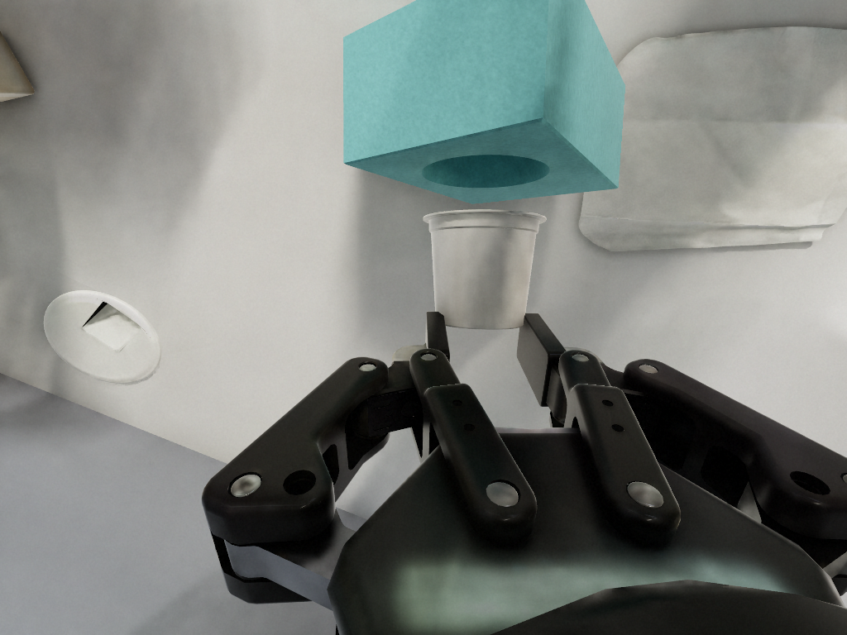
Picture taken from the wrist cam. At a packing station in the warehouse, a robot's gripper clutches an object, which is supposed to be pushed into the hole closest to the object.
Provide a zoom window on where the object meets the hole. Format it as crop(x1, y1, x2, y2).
crop(320, 60, 630, 370)
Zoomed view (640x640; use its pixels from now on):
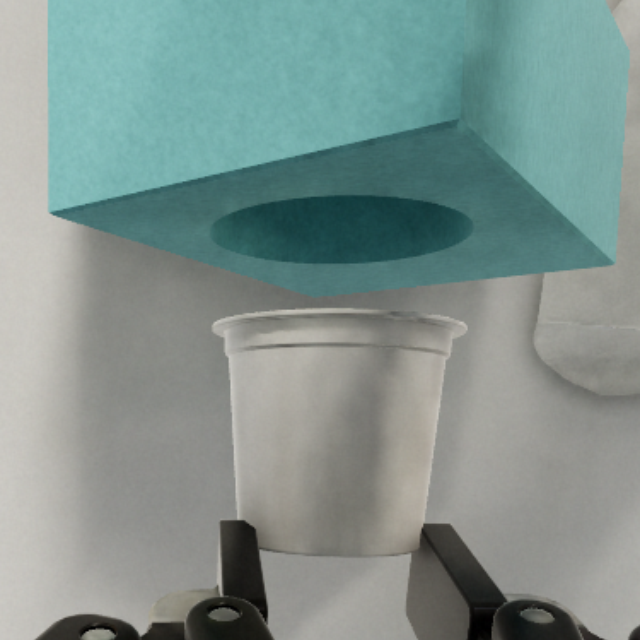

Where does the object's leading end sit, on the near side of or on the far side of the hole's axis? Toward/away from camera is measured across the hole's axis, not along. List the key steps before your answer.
Leading end at (336, 328), hole at (338, 235)
Gap along the axis ≈ 19.9 mm
Pushed straight in, it lands at (340, 226)
Its miss has a component of 8.8 px to the near side
Scale that way ≈ 1.29 px/mm
Offset = 8.8 / 1.29 = 6.8 mm
So: near side
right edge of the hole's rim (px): (472, 232)
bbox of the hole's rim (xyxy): [209, 195, 474, 264]
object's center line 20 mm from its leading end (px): (332, 428)
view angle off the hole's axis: 76°
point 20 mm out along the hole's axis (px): (334, 333)
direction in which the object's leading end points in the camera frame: [0.02, -0.99, -0.11]
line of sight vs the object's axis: 82°
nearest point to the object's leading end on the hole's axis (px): (334, 333)
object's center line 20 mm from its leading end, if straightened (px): (333, 428)
